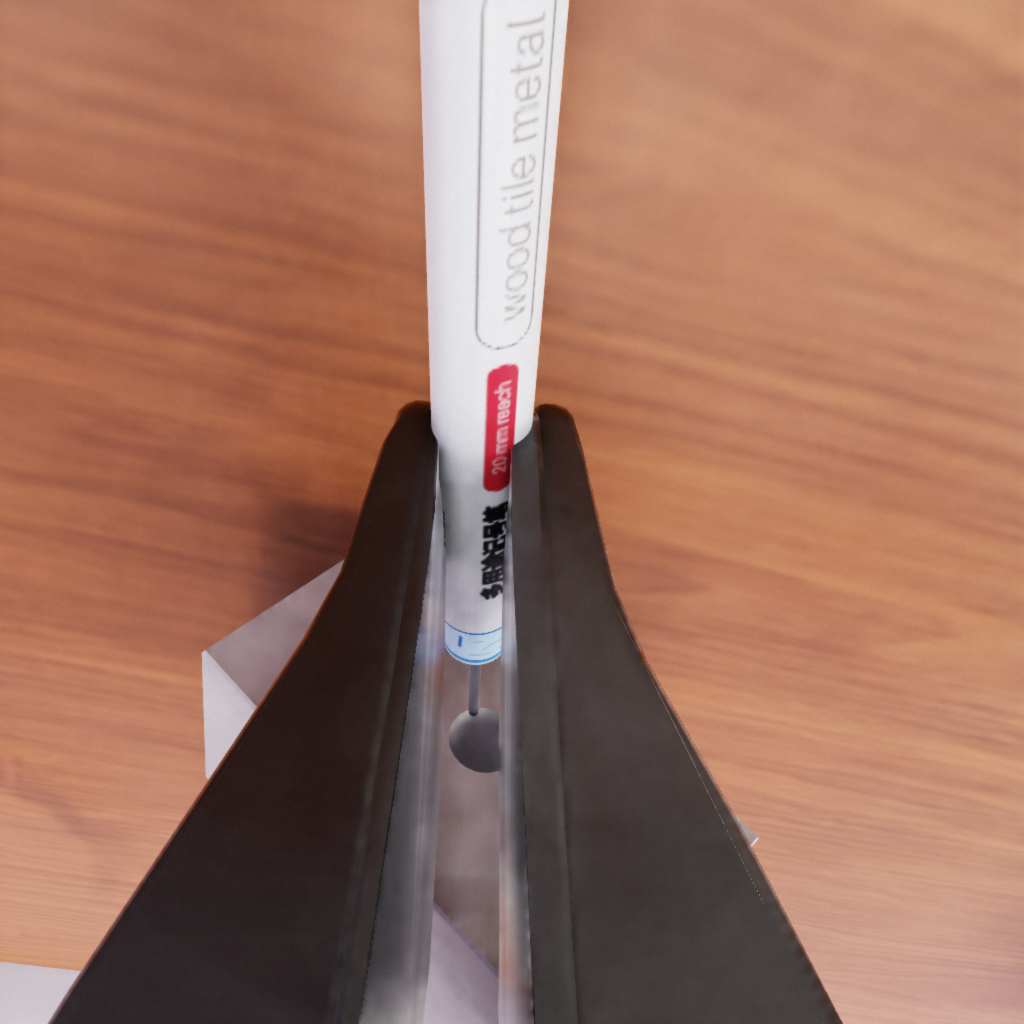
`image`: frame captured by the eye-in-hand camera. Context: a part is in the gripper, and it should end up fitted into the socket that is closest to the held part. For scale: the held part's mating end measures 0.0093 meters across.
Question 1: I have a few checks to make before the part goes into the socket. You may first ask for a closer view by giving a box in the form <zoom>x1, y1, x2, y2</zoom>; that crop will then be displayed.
<zoom>380, 580, 590, 790</zoom>
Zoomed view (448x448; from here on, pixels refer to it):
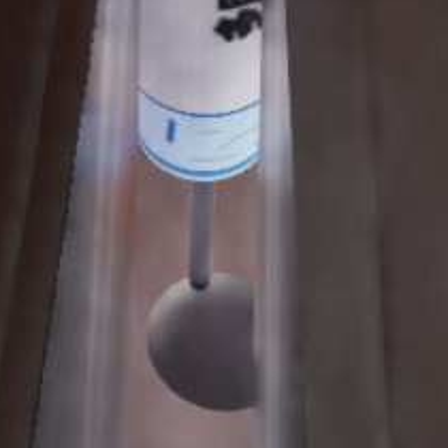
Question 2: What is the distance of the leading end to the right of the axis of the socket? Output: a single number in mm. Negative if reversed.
-3.0
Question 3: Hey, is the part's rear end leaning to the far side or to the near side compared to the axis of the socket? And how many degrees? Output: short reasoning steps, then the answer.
Leading end at (199, 285)
30 mm back along its center line: (205, 67)
If it were straight, that would be at (282, 66)
The difference has a component of 25.9 px to the near side
At about 13.05 px/mm, that's 25.9 / 13.05 = 2.0 mm
Its rear end leans asin(2.0 / 30) = 4° that way, so its leading end points to the far side
=> 4 degrees to the near side
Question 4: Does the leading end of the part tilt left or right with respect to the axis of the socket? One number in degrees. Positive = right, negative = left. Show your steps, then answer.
Leading end at (199, 285)
30 mm back along its center line: (205, 67)
If it were straight, that would be at (282, 66)
The difference has a component of 71.1 px left
At about 15.77 px/mm, that's 71.1 / 15.77 = 4.5 mm
Its rear end leans asin(4.5 / 30) = 9° that way, so its leading end points right
=> +9
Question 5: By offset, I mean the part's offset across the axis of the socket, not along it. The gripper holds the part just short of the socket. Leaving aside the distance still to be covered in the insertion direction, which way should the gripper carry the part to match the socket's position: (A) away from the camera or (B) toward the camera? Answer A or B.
B
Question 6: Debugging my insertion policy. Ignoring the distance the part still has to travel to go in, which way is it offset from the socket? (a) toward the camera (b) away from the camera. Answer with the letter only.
b
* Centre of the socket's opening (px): (220, 340)
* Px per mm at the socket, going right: 13.6
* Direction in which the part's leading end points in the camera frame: [-0.04, 0.61, 0.79]
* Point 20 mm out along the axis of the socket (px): (275, 208)
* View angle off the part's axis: 27 degrees
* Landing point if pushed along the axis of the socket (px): (193, 302)
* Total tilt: 9 degrees
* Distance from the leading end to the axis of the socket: 3.6 mm
